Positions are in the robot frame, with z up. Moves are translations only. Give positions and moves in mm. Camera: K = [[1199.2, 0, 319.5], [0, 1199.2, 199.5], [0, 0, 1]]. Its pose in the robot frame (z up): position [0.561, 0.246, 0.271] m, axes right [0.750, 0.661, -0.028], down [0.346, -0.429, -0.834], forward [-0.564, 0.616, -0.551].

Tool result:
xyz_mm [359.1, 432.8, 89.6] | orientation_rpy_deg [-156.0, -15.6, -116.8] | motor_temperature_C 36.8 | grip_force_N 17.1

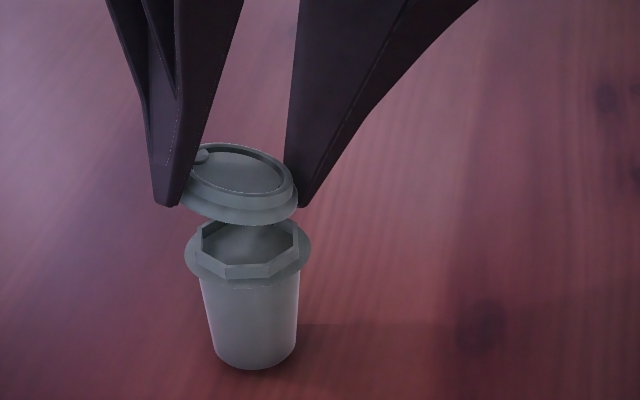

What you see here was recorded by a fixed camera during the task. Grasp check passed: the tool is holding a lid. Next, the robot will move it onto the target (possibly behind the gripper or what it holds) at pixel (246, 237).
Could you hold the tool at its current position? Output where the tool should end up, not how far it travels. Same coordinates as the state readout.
[359.1, 432.8, 89.6]

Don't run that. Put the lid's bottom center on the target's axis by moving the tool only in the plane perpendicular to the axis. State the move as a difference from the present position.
[3.5, 0.7, 0.0]
